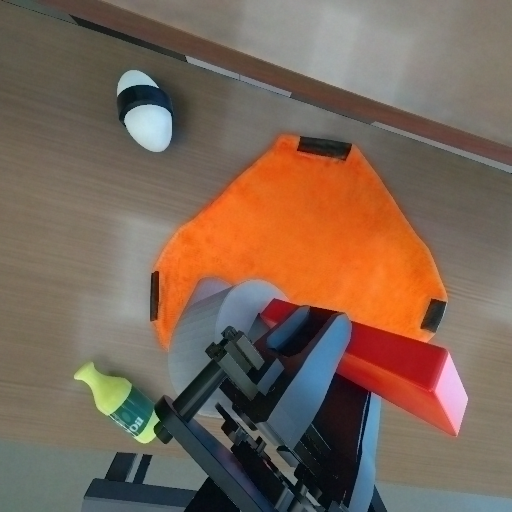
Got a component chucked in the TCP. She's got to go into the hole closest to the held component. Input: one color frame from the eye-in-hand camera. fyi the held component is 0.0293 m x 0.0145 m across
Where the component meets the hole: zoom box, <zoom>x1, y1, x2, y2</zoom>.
<zoom>220, 160, 510, 450</zoom>
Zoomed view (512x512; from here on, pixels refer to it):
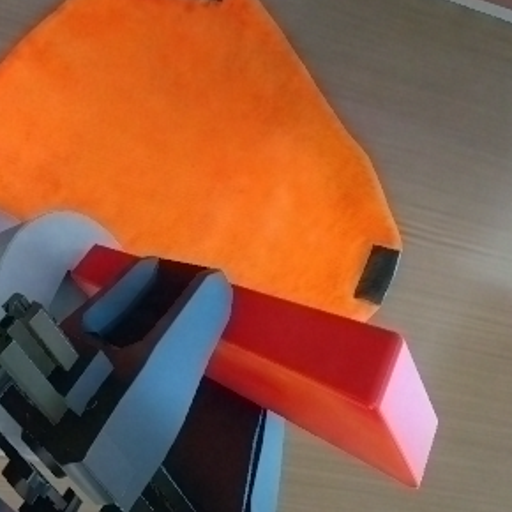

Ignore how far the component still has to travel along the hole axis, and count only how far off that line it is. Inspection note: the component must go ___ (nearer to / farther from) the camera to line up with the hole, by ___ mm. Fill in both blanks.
Nearer to, 4.2 mm

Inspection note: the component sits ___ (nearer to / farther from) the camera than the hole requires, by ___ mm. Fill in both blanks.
Farther from, 4.2 mm

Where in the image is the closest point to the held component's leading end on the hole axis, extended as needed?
[103, 318]

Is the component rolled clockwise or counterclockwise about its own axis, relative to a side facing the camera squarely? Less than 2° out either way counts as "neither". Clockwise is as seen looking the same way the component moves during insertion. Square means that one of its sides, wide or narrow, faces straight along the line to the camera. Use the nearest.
Clockwise

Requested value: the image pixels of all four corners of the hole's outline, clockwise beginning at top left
[68, 267], [121, 330], [107, 376], [47, 310]

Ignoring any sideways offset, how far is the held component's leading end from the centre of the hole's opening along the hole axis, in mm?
7.4 mm

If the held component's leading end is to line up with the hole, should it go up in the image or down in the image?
Down

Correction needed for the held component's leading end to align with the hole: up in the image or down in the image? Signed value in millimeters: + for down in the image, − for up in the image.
11.0

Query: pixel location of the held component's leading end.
[103, 284]

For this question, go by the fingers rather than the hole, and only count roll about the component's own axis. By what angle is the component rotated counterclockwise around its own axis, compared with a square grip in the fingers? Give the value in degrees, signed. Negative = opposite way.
5

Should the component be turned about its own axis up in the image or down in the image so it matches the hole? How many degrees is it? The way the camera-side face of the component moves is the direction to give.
Up, 4°

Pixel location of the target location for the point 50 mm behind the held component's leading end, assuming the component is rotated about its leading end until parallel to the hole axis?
[239, 250]

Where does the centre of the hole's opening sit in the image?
[87, 320]

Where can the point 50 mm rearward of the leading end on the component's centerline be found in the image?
[226, 336]

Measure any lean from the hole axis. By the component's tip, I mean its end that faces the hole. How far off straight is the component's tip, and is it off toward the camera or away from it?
16°, away from the camera

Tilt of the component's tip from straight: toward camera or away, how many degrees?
Away, 16°

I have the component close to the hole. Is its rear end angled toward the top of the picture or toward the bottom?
Bottom

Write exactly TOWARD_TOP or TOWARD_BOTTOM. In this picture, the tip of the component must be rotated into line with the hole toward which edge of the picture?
TOWARD_BOTTOM

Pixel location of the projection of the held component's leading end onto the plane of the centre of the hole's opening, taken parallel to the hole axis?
[88, 287]
